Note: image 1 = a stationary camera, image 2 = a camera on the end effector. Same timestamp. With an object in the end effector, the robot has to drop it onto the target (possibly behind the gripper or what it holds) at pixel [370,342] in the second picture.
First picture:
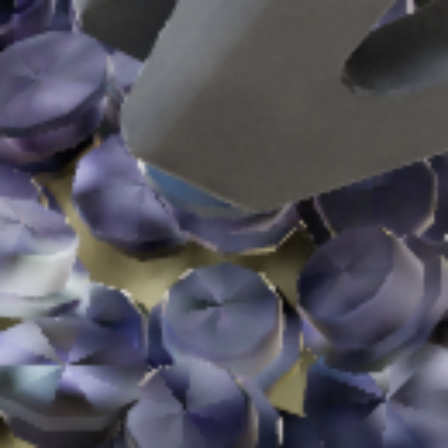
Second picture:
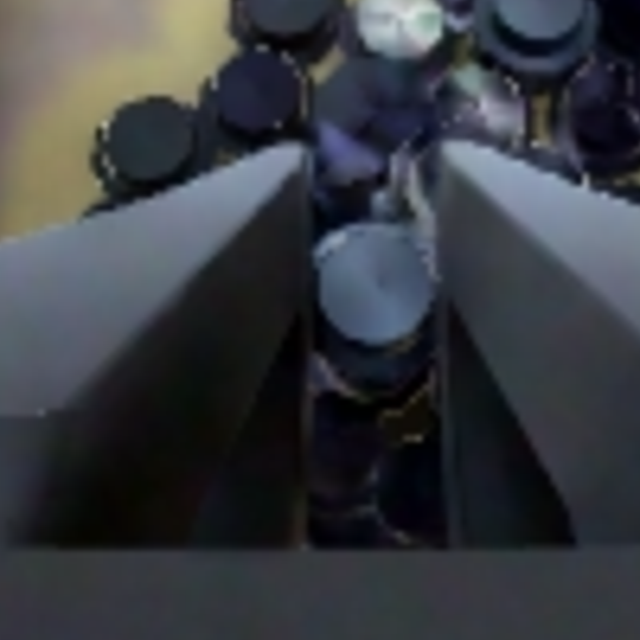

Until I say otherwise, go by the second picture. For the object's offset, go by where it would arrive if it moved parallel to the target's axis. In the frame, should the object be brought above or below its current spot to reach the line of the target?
Above
